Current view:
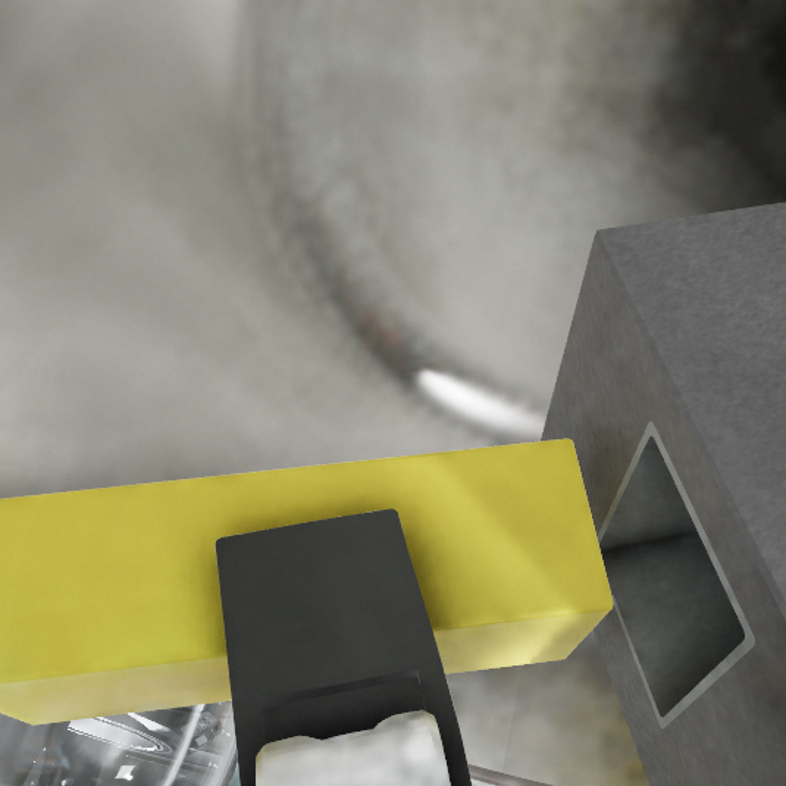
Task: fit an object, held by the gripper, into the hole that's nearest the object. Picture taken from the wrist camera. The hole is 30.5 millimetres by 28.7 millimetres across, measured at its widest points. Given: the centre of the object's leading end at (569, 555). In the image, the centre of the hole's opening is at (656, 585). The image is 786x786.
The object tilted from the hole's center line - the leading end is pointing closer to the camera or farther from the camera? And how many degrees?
Closer, 1°
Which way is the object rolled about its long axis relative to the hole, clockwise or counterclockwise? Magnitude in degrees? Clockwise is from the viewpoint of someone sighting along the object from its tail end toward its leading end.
Clockwise, 7°
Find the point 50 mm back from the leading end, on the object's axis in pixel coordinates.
(217, 596)
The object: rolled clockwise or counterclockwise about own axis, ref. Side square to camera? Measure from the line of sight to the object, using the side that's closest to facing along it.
Counterclockwise
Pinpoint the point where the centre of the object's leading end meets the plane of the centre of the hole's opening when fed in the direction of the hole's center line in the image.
(632, 544)
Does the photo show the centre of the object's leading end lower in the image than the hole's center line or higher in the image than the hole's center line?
Higher
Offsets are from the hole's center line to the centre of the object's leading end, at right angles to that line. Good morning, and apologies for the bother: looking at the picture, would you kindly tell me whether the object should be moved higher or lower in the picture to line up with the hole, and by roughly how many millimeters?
Lower, by 6.2 mm
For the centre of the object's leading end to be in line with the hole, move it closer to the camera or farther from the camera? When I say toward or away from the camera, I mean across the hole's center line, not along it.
Closer
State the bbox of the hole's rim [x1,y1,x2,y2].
[596, 432, 747, 719]
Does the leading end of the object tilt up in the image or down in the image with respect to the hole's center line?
Down
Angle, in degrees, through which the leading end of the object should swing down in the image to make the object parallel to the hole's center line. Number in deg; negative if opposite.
-4
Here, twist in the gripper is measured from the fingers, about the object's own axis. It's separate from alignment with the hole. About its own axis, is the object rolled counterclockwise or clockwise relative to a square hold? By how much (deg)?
Clockwise, 7°
